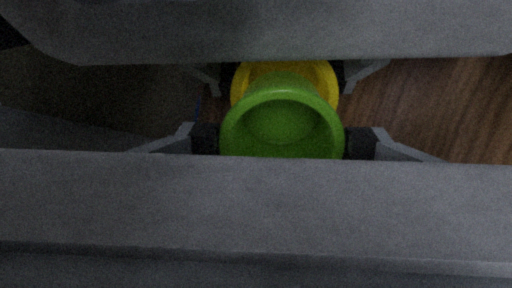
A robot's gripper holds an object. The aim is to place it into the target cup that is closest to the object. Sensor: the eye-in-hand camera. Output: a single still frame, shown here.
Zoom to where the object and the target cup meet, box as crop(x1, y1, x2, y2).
crop(220, 50, 380, 210)
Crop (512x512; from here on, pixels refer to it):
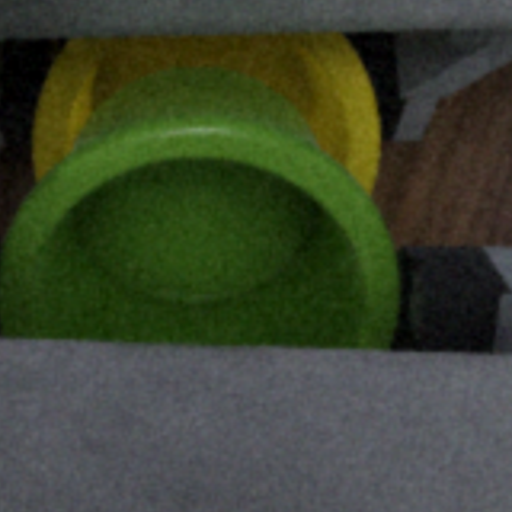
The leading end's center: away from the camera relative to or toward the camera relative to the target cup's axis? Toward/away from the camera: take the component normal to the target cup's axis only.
away
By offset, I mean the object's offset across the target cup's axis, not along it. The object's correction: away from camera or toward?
Toward the camera.
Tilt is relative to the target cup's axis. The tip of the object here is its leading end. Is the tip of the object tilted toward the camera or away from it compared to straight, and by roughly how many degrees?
Toward the camera, 6°
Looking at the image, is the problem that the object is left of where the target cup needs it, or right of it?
It's left of it.
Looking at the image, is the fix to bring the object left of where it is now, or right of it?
The fix is to bring it right.
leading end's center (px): (194, 189)
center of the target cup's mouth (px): (205, 155)
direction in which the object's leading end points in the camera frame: [0.06, -0.50, 0.86]
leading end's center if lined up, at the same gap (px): (206, 168)
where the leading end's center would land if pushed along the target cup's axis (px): (193, 177)
